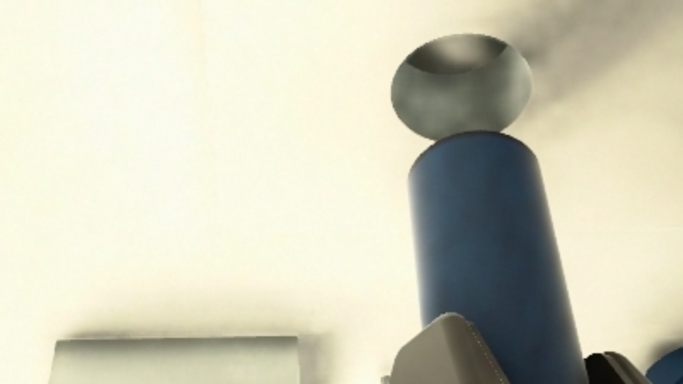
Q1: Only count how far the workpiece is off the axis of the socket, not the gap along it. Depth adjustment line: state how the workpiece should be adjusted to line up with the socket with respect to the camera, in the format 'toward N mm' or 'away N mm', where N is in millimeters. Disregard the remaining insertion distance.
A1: toward 4.1 mm
